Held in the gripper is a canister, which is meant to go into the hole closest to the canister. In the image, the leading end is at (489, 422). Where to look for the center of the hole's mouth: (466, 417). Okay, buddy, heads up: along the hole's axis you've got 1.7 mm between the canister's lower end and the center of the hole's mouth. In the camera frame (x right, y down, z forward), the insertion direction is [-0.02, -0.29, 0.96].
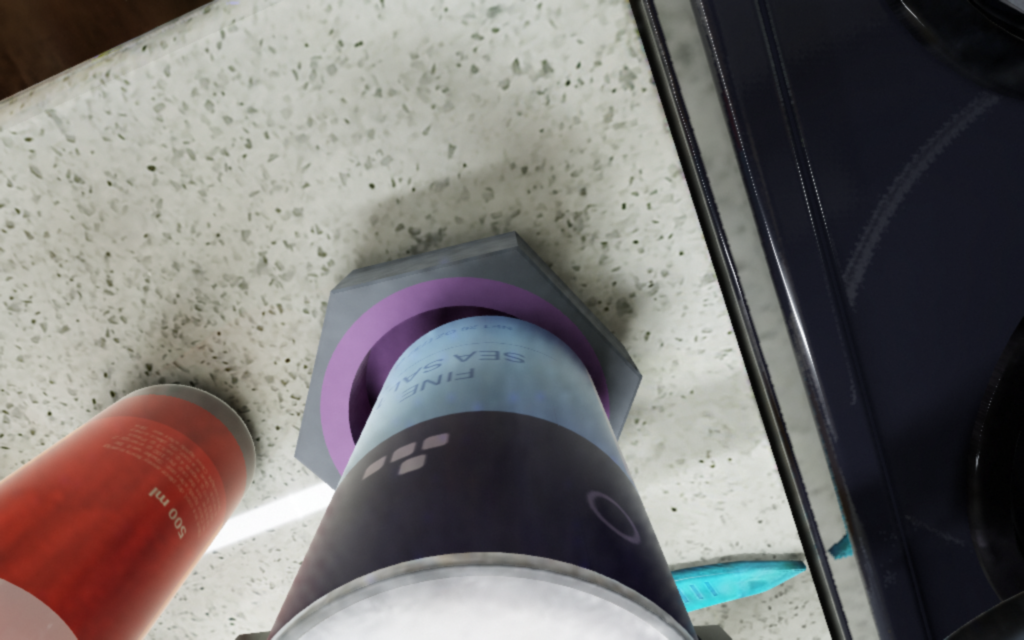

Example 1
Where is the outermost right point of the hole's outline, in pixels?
(581, 424)

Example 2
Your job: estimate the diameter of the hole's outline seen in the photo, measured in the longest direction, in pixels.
233

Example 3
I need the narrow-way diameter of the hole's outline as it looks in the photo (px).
211

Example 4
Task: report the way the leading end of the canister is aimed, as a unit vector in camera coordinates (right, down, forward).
[-0.03, -0.28, 0.96]

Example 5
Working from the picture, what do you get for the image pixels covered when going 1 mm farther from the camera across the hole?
2.4

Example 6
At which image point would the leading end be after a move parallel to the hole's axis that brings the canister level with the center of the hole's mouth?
(489, 420)

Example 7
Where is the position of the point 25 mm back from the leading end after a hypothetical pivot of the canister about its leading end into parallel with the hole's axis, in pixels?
(488, 454)

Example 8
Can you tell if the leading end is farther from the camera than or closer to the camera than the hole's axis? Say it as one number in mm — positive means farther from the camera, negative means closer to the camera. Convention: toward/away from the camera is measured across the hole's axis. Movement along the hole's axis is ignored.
0

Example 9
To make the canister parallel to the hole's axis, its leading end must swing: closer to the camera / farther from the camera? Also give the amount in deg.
0°

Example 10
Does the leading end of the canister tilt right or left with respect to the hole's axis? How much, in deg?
1° left
